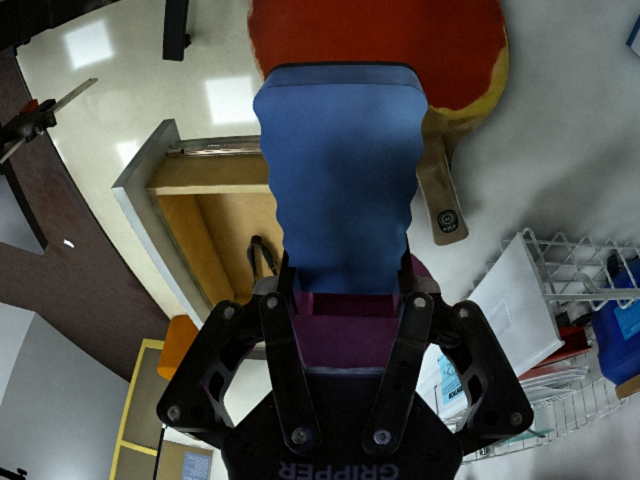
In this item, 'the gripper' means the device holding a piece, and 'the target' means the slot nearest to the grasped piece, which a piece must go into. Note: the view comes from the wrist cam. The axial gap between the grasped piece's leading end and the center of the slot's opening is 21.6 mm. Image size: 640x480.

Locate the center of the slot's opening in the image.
(356, 298)

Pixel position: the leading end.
(346, 277)

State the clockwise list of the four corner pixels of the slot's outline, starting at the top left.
(310, 279), (403, 282), (405, 317), (305, 314)

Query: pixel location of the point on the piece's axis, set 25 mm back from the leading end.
(345, 246)

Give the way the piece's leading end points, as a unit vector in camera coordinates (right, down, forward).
[0.07, 0.66, 0.75]

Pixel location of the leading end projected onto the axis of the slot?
(357, 276)

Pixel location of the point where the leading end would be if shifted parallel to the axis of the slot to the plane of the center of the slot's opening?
(346, 298)

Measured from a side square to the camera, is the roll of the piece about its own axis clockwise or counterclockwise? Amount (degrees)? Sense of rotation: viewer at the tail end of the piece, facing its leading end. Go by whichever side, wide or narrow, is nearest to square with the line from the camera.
4° clockwise

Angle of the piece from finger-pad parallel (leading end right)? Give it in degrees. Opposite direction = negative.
-1

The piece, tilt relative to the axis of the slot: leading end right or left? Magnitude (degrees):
1° right

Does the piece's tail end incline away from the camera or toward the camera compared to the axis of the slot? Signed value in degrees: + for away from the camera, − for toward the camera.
0
